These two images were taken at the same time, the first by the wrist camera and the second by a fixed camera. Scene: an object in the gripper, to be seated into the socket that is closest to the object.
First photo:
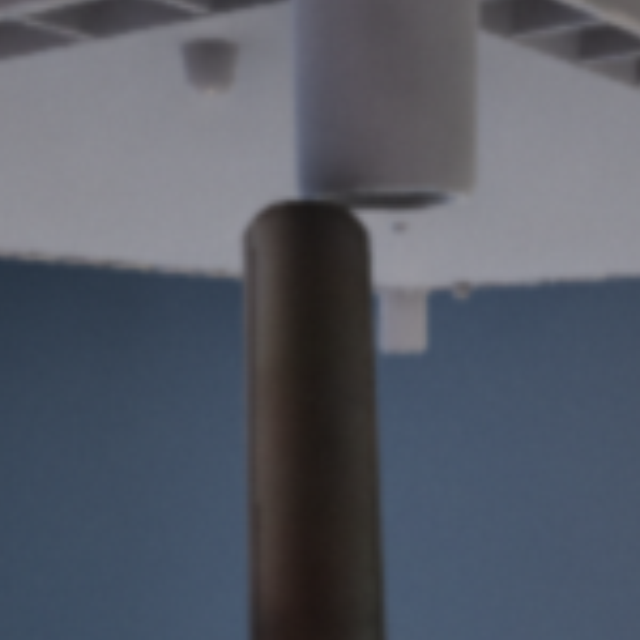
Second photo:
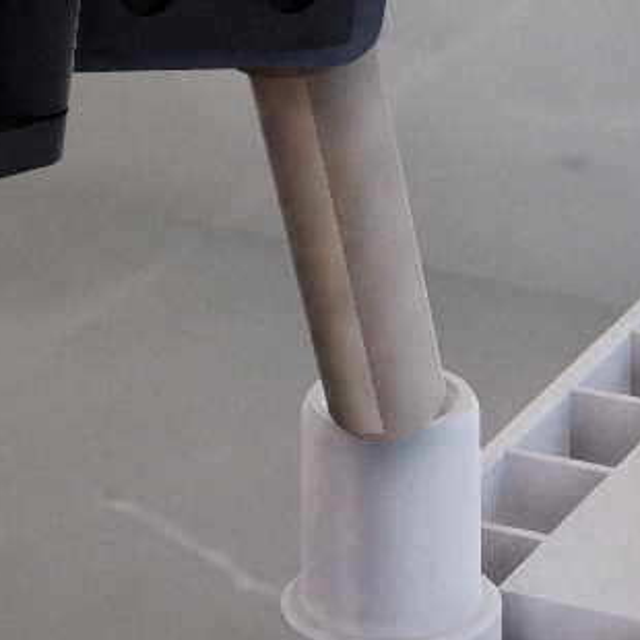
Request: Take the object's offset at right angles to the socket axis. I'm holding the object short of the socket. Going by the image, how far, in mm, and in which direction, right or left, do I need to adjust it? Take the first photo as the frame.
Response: 9.0 mm, right

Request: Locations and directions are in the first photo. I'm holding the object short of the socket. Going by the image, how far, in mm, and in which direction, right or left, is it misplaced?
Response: 9.0 mm, left

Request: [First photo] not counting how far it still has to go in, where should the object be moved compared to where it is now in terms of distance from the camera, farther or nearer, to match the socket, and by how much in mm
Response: farther, 5.3 mm

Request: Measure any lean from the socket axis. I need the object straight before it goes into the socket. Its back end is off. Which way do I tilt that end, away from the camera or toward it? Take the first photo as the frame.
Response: Away from the camera.
